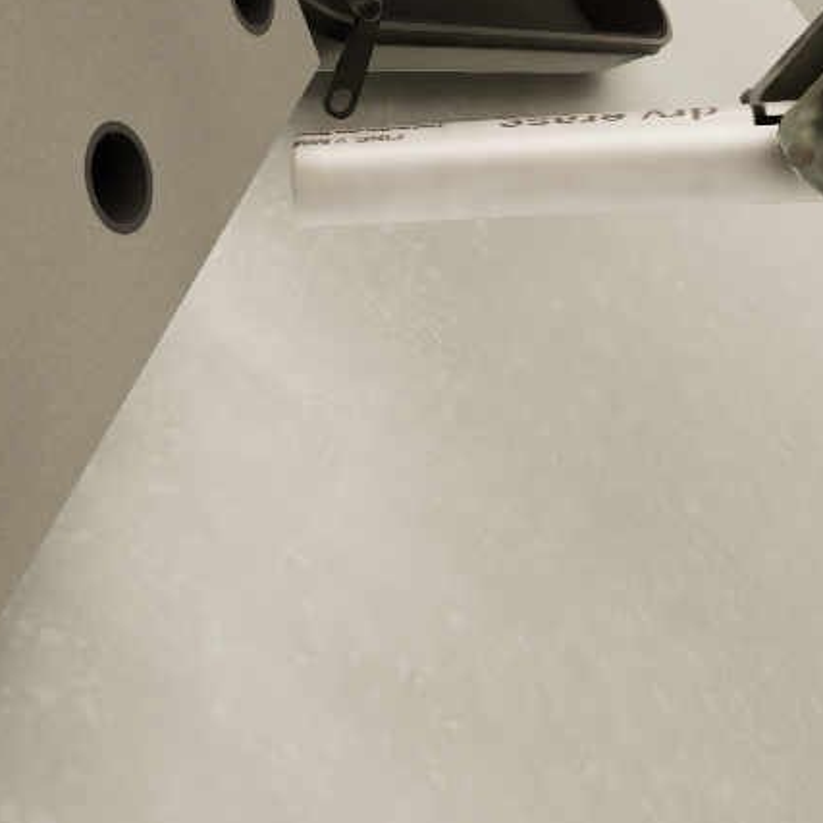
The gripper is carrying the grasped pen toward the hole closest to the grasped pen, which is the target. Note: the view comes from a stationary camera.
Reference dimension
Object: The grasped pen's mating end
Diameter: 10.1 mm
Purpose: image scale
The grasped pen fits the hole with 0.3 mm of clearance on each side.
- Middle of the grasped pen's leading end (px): [299, 180]
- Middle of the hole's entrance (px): [120, 178]
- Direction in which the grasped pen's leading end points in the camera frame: [-0.98, 0.01, 0.19]
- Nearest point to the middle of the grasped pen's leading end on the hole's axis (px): [296, 163]
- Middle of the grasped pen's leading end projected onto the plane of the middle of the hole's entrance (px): [123, 194]

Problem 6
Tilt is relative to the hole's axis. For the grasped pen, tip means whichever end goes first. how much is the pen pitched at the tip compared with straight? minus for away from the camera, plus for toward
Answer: +16°

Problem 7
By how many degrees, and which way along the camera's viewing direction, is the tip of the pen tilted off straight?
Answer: 16° toward the camera

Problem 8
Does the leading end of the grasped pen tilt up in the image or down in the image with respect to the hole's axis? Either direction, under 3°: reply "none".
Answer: none

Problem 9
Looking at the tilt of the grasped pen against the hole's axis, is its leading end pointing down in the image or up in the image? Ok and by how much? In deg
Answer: Up, 1°
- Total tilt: 16°
